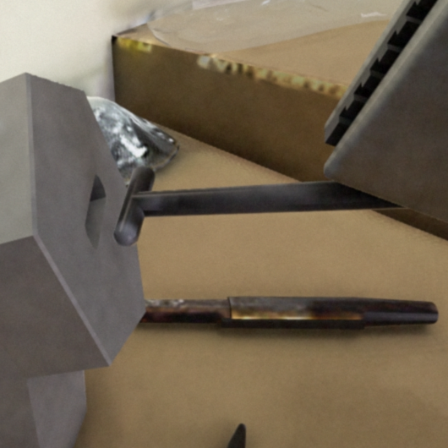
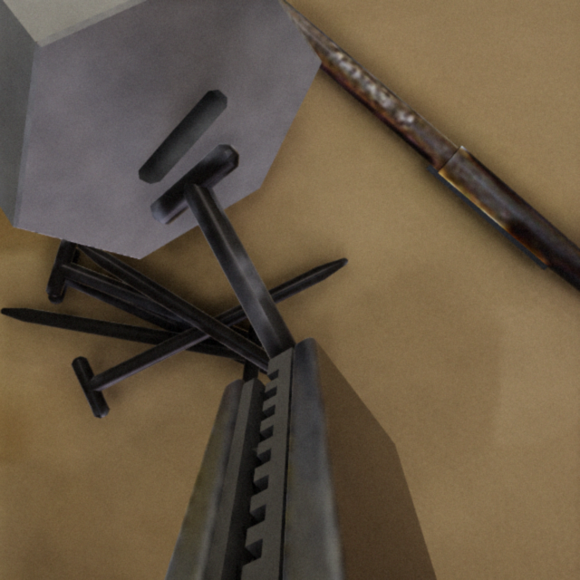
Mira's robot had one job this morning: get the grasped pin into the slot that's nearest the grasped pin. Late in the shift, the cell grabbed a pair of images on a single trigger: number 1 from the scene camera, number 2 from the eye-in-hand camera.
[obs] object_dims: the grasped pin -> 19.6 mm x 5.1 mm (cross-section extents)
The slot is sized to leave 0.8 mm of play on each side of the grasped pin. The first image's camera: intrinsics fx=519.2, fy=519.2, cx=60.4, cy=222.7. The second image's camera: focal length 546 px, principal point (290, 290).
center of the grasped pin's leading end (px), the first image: (123, 205)
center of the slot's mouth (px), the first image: (96, 209)
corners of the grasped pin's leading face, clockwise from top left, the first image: (131, 164), (137, 179), (115, 250), (108, 235)
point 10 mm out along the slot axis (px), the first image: (141, 197)
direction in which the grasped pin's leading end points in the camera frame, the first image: [-0.88, 0.03, 0.48]
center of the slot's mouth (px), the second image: (183, 138)
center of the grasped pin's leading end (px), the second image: (187, 174)
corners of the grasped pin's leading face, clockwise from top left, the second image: (143, 205), (220, 136), (234, 141), (159, 207)
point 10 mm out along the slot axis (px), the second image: (213, 174)
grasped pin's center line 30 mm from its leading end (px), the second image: (268, 324)
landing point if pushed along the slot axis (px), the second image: (167, 149)
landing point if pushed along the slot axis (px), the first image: (92, 214)
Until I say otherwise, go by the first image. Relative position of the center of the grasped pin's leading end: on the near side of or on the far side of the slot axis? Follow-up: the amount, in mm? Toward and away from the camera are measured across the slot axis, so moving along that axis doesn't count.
near side, 3.4 mm
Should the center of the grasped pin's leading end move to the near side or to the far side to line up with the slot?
far side
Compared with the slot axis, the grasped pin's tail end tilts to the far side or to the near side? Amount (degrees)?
near side, 7°
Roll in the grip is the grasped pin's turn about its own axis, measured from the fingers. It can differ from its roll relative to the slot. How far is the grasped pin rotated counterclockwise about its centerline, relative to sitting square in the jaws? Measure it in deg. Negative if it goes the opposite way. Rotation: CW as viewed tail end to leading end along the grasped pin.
10
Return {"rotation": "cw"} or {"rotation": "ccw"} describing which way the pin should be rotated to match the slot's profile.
{"rotation": "cw"}
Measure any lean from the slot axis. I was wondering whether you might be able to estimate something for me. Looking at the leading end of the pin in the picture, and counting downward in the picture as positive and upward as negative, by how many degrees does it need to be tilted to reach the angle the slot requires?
+12°
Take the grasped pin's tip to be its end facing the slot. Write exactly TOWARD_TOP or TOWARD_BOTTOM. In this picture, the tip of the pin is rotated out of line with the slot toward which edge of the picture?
TOWARD_TOP
